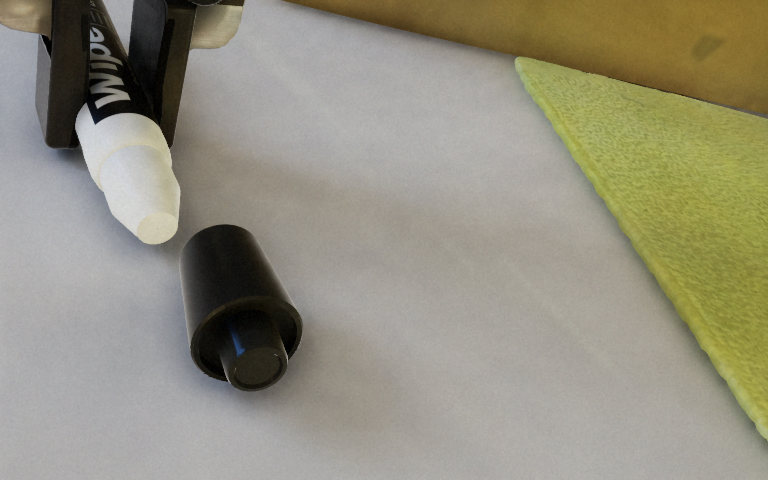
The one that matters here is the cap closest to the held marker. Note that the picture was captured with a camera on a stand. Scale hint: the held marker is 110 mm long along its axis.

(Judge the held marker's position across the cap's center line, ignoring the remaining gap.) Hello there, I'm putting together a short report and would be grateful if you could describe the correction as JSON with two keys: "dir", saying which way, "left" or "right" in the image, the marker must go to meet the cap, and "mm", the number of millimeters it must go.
{"dir": "right", "mm": 9.7}
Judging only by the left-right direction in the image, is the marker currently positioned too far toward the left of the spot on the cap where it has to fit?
Yes
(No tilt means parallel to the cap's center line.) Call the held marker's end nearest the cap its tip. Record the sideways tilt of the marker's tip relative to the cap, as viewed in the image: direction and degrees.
Right, 5°
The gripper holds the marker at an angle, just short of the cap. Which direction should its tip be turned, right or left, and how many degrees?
Left, 5 degrees
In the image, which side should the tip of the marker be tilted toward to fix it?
Left
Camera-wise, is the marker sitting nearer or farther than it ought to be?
nearer
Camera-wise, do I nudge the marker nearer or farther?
farther
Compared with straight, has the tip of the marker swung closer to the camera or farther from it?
farther
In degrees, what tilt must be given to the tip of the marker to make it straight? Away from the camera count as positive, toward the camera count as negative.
-6°
